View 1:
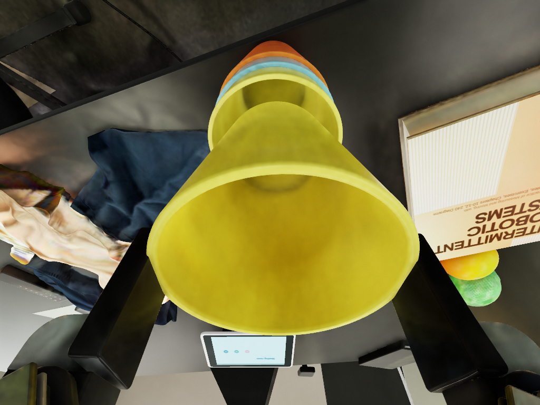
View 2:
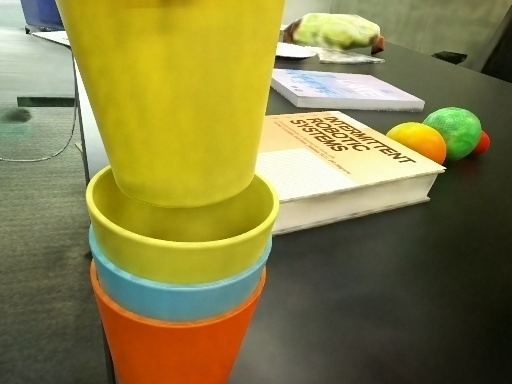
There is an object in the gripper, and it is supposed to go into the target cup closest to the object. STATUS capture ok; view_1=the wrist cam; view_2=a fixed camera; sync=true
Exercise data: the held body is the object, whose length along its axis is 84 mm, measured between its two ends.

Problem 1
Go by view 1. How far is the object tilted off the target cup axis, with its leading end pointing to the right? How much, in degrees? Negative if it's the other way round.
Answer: 0

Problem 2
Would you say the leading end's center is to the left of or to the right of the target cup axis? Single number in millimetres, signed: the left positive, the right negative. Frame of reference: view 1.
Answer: -0.5

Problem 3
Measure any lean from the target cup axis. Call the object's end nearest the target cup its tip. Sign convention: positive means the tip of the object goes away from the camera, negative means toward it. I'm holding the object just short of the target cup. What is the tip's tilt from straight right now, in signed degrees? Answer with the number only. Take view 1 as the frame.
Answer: 7

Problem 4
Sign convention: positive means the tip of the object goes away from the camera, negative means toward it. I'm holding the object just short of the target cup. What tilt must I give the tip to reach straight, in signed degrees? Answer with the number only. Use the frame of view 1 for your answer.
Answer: -7

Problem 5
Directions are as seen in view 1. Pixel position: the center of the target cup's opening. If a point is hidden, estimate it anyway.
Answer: [275, 145]

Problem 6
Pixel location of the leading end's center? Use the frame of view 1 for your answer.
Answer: [276, 151]

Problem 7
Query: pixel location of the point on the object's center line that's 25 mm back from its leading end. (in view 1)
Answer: [276, 174]

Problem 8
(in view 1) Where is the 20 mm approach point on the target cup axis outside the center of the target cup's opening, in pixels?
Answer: [275, 165]

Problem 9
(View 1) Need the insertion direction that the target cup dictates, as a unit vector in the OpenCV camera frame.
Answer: [0.00, -0.71, 0.70]

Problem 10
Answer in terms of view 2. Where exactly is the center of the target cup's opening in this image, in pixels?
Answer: [186, 189]

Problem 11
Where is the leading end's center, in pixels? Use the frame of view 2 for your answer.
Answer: [186, 175]

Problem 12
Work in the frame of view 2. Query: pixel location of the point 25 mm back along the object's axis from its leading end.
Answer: [182, 116]

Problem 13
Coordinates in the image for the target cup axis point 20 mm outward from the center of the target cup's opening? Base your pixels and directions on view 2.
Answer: [189, 145]

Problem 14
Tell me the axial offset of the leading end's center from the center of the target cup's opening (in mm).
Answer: 6.7

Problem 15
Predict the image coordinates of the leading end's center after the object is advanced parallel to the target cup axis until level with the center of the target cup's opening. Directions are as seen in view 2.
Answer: [185, 189]

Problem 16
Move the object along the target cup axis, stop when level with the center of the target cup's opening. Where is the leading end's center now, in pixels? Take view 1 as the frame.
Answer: [275, 144]
